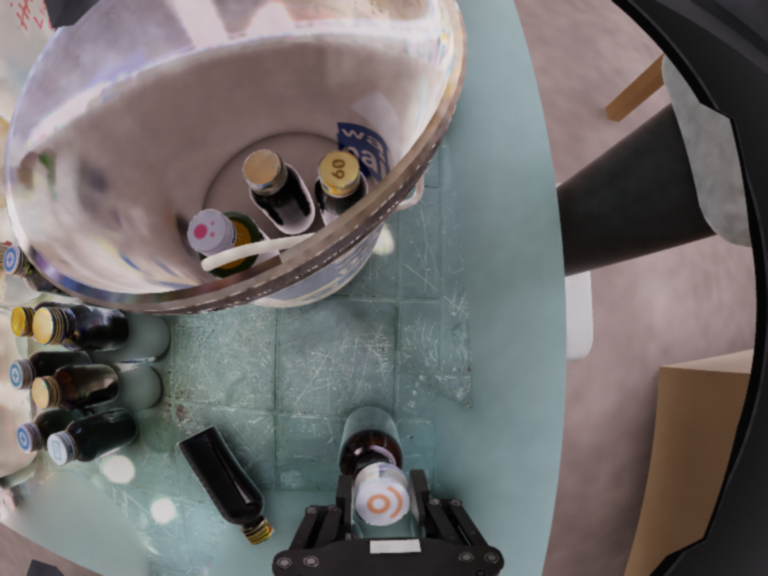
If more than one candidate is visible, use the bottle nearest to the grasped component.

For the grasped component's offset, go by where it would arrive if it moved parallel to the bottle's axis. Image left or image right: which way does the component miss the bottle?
Image right

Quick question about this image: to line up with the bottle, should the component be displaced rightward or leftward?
It should be displaced leftward.

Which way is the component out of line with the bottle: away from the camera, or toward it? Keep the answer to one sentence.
It is out of line toward the camera.

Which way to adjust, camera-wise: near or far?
Far.
